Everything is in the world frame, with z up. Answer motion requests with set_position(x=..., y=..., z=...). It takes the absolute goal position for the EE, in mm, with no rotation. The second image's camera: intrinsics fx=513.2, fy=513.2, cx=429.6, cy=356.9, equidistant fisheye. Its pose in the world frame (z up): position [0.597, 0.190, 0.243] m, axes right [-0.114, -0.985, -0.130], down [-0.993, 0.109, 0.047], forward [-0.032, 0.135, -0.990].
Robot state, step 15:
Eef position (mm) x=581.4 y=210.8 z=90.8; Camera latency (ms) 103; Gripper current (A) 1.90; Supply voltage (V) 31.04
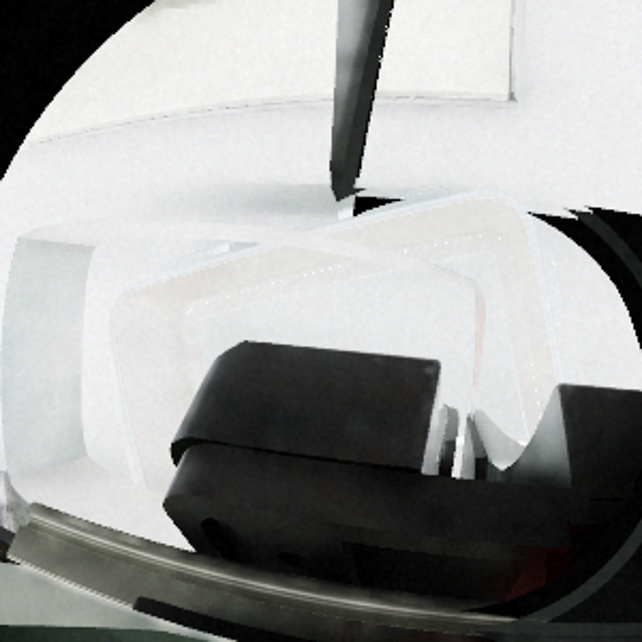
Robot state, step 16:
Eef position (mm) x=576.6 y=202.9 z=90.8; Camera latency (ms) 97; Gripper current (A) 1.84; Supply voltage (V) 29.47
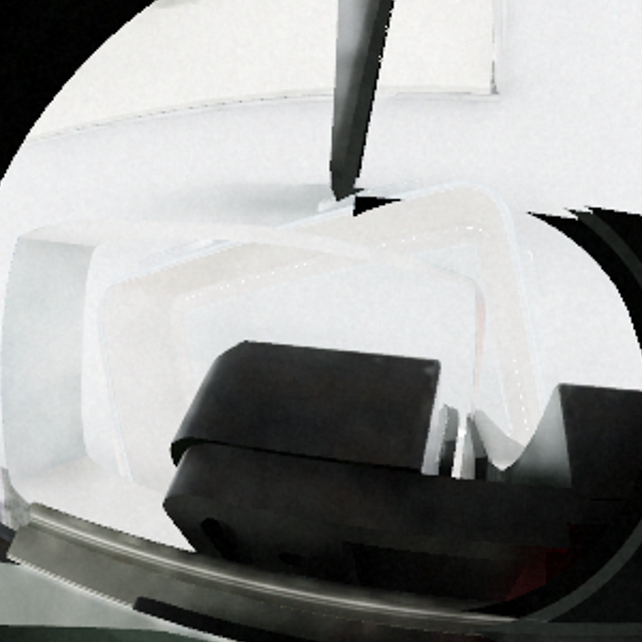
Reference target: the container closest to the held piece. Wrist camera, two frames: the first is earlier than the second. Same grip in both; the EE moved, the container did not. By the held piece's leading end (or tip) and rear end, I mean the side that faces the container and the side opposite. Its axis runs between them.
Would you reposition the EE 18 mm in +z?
set_position(x=576.6, y=202.9, z=108.8)

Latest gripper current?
1.84 A

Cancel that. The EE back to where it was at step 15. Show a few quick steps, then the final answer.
Now at x=576.6 y=202.9 z=90.8
Move by x=4.8 y=7.9 z=0.0
x: 576.6 + 4.8 = 581.4
y: 202.9 + 7.9 = 210.8
z: 90.8 + 0.0 = 90.8
Answer: set_position(x=581.4, y=210.8, z=90.8)

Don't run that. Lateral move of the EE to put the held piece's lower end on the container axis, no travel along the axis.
set_position(x=577.3, y=184.8, z=90.8)
